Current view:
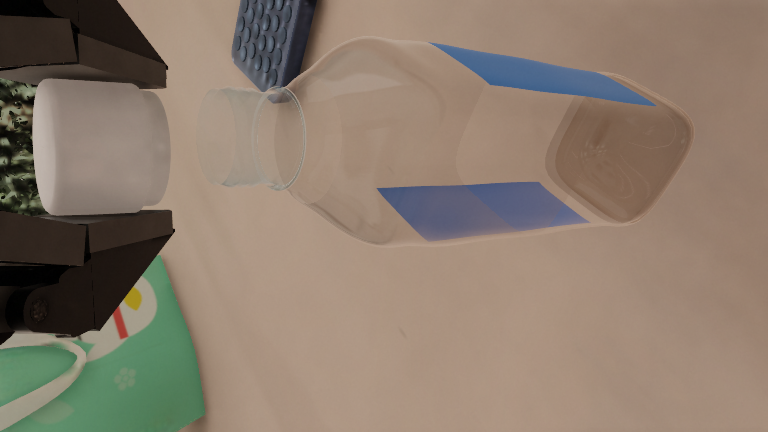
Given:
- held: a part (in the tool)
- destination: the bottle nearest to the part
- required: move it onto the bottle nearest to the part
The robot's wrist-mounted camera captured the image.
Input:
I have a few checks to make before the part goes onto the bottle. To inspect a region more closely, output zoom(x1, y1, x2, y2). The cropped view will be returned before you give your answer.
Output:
zoom(0, 10, 300, 310)
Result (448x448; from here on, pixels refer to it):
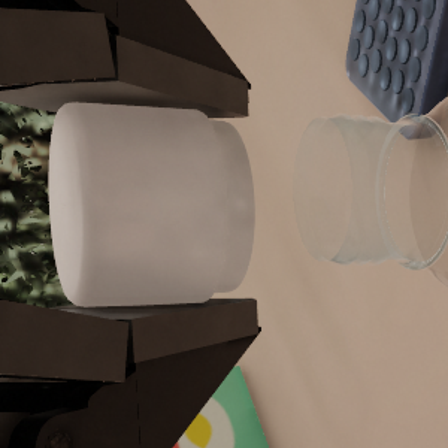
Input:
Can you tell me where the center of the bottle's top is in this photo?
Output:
(332, 190)
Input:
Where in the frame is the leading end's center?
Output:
(226, 207)
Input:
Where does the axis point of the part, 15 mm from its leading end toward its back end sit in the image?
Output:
(131, 206)
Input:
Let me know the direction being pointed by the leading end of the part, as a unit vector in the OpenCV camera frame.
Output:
[0.78, -0.06, 0.62]
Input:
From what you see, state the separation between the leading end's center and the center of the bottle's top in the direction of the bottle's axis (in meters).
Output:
0.0162 m
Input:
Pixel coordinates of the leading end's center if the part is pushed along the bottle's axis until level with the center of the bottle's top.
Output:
(317, 208)
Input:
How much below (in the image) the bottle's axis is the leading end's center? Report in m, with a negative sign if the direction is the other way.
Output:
0.0032
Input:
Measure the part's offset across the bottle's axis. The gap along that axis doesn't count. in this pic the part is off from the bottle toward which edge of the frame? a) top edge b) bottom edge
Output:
b
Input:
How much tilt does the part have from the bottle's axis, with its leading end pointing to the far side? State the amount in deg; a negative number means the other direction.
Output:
-0.7
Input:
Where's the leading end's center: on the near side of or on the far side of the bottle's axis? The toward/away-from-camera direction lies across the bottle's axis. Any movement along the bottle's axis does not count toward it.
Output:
Far side
